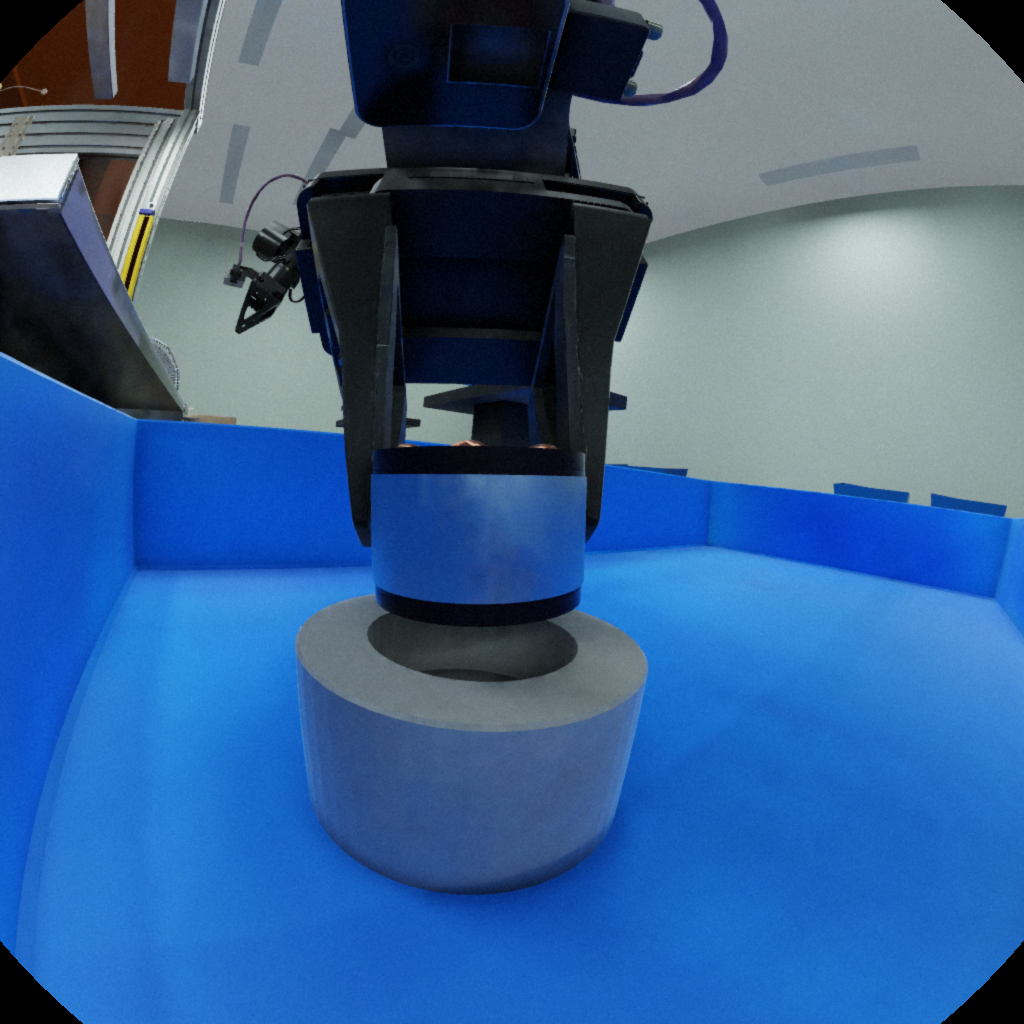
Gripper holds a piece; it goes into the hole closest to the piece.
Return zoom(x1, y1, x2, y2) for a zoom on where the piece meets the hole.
zoom(320, 390, 710, 780)
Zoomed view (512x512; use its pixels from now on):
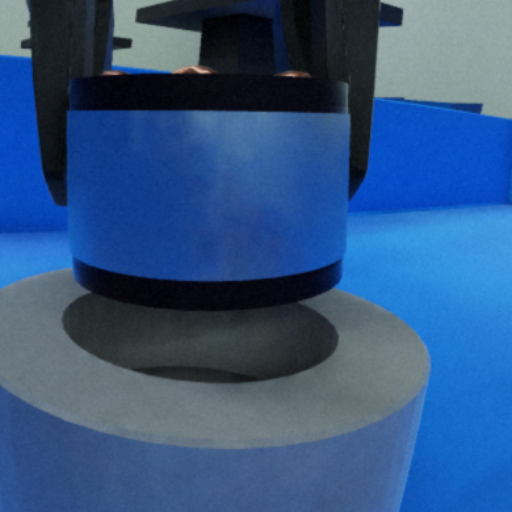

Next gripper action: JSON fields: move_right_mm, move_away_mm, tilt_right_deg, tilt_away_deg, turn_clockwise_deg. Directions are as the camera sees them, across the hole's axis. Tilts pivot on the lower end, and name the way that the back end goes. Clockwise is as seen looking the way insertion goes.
{"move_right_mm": -0.4, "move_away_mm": -0.1, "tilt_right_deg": 4, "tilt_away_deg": -1, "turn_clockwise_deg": 0}
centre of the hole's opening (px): (200, 321)
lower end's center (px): (207, 268)
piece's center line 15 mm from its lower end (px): (208, 153)
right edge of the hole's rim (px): (336, 330)
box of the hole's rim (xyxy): [62, 281, 338, 383]
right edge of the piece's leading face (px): (339, 268)
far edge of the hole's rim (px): (204, 282)
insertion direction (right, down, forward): [-0.09, 0.99, 0.08]
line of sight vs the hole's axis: 69 degrees
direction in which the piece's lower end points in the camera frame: [-0.01, 1.00, 0.07]
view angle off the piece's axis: 75 degrees
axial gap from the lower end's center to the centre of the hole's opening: 7 mm
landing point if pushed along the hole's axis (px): (203, 321)
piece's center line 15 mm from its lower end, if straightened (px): (217, 154)
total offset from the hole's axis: 0 mm
